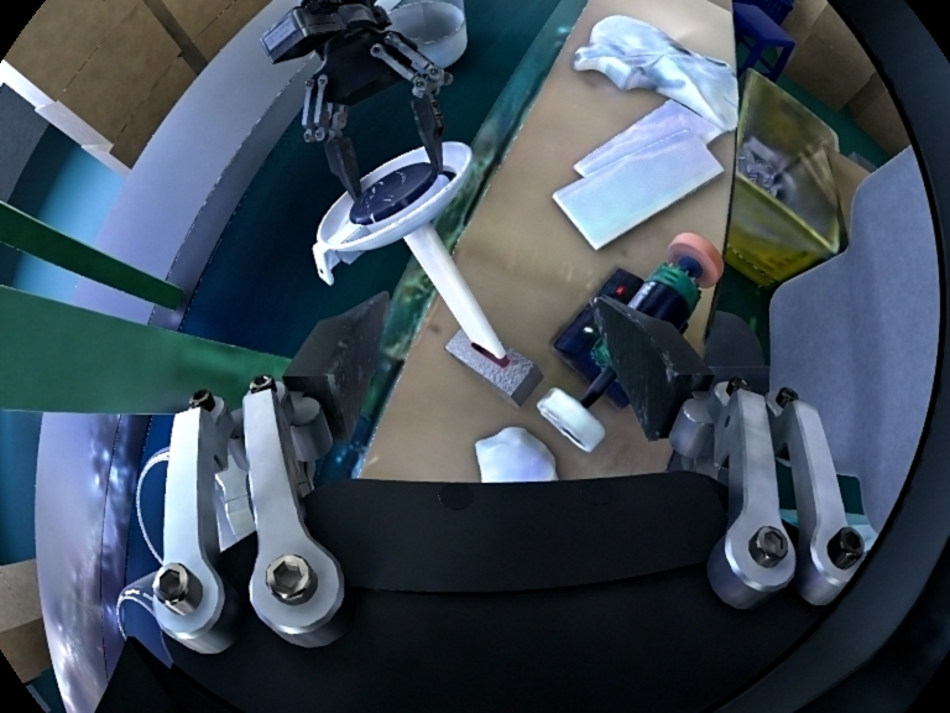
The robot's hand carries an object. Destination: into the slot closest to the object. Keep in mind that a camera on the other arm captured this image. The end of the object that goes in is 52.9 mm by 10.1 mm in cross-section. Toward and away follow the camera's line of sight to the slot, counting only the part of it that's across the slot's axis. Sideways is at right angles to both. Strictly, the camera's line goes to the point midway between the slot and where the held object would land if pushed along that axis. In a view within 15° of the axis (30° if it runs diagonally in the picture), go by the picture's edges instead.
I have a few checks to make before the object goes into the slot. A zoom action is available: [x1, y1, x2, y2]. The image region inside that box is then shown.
[380, 200, 590, 410]
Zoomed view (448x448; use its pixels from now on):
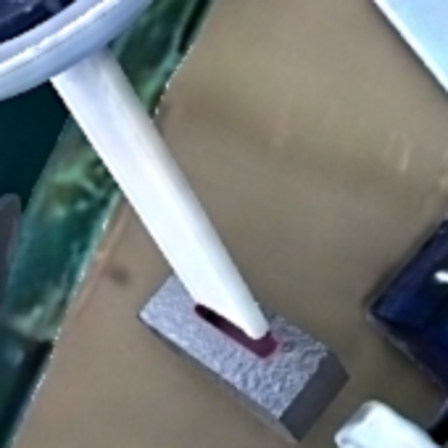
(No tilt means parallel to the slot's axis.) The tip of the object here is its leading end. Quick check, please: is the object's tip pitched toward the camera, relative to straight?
Yes
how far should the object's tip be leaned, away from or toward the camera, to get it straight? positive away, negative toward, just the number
+6°
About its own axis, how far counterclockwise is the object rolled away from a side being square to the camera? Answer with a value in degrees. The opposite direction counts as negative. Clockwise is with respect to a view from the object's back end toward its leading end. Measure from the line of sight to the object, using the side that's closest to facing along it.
20
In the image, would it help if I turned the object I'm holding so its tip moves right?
Yes
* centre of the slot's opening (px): (235, 324)
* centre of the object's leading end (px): (229, 311)
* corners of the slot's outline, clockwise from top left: (207, 291), (283, 339), (266, 361), (191, 310)
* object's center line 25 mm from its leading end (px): (210, 280)
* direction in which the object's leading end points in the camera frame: [0.38, 0.57, 0.73]
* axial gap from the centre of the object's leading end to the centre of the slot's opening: 14 mm
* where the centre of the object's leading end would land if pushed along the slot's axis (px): (240, 324)
